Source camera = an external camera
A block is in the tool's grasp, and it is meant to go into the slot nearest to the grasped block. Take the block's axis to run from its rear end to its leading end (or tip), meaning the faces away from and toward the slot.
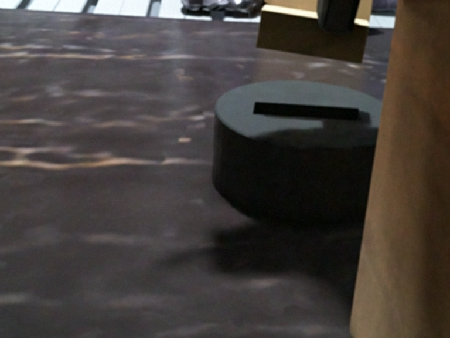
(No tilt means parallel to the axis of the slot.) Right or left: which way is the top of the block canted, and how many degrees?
Right, 4 degrees
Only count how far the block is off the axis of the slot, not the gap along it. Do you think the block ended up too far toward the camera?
No
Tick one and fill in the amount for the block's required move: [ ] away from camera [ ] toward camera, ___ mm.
Toward camera, 3.5 mm
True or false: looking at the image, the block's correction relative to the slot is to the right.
True
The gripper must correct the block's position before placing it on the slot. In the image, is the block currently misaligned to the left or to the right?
To the left
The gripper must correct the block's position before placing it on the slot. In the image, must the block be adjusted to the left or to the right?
To the right
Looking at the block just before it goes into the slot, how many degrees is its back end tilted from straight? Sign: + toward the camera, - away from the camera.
-6°
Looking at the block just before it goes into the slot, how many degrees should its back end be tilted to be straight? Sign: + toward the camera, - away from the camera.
+6°
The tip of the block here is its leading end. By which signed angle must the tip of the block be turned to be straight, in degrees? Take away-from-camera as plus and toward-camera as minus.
+6°
